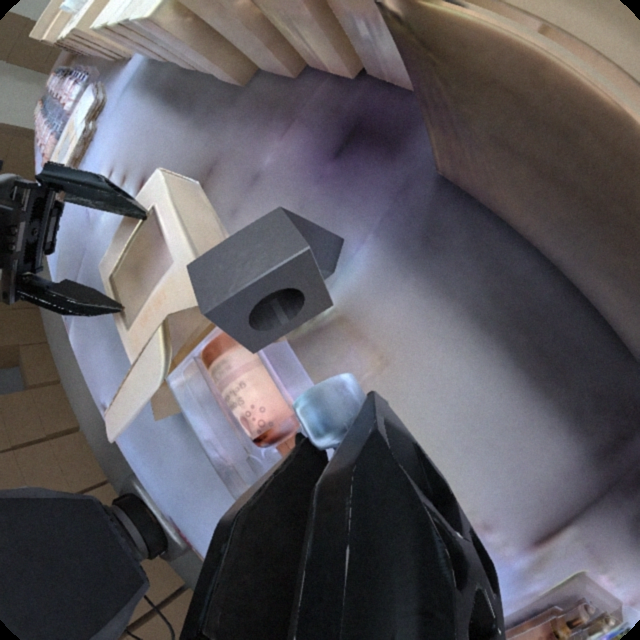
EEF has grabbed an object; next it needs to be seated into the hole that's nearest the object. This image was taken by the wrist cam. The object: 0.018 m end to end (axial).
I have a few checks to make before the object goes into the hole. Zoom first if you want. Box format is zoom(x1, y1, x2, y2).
zoom(140, 180, 430, 470)
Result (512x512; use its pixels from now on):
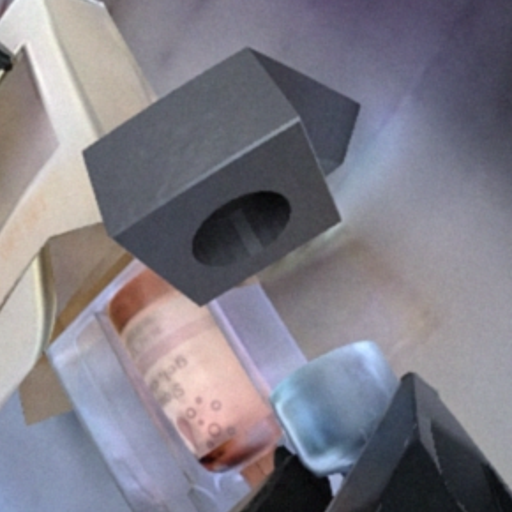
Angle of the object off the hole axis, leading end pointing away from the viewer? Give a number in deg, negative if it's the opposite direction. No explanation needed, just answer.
1
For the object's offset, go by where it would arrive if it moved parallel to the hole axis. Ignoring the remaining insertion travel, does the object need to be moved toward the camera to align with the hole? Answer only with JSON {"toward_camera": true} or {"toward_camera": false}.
{"toward_camera": false}
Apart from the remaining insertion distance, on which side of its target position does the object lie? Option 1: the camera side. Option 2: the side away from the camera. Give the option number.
1
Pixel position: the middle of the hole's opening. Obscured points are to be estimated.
(242,231)
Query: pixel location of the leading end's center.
(323,374)
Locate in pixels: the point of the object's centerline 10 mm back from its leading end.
(357,435)
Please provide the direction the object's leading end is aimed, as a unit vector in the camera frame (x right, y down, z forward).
[-0.46, -0.75, 0.48]
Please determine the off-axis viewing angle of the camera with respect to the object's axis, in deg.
74°
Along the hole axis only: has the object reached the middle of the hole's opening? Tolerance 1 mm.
No
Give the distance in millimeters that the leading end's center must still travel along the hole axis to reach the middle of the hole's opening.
30.5 mm
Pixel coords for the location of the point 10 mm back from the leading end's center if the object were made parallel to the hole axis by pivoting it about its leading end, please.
(358,434)
